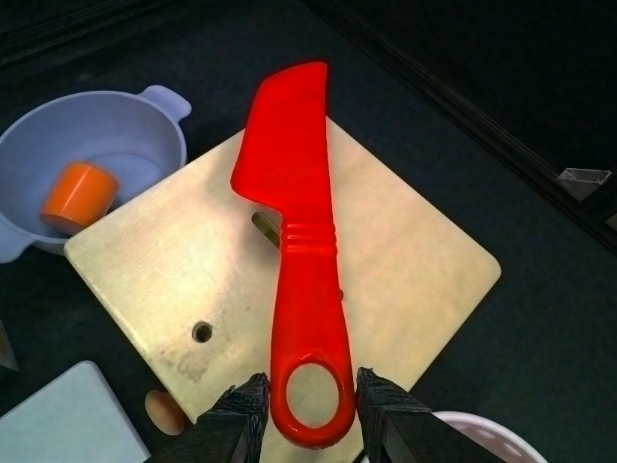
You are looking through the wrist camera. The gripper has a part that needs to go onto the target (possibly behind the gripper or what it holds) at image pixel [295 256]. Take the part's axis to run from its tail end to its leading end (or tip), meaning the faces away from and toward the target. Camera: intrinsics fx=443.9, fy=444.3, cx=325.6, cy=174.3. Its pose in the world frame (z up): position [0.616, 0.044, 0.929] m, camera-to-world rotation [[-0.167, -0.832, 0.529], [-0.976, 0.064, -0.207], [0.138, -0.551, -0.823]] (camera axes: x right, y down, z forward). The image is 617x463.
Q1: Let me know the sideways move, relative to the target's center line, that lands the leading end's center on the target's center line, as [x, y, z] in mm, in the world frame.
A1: [-18.0, 5.7, 0.0]
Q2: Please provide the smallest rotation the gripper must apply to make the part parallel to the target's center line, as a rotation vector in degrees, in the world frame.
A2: [-2, -11, 0]
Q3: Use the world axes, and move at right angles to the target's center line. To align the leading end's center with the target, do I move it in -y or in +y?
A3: +y
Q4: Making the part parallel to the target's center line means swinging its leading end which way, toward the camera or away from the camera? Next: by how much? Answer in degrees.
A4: away, 11.4°
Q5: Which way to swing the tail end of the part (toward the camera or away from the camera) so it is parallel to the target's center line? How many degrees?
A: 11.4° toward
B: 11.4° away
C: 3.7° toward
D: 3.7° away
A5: A
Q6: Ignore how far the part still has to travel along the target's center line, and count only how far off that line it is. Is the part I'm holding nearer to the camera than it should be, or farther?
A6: It's farther than it should be.
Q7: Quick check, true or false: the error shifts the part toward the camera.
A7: False
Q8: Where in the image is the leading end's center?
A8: (309, 188)
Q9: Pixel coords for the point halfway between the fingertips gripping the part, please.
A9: (312, 381)
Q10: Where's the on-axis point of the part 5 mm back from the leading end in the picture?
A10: (310, 180)
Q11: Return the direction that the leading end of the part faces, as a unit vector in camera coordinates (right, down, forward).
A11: [-0.13, 0.71, 0.70]
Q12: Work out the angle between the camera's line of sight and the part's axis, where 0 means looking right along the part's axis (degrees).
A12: 43.9°
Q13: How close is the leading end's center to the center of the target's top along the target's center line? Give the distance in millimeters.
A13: 32 mm
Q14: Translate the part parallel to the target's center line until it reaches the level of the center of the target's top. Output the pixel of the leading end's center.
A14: (302, 221)
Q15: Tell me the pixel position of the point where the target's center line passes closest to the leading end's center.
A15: (302, 226)
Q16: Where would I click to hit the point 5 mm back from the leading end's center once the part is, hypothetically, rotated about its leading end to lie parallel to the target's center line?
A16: (310, 182)
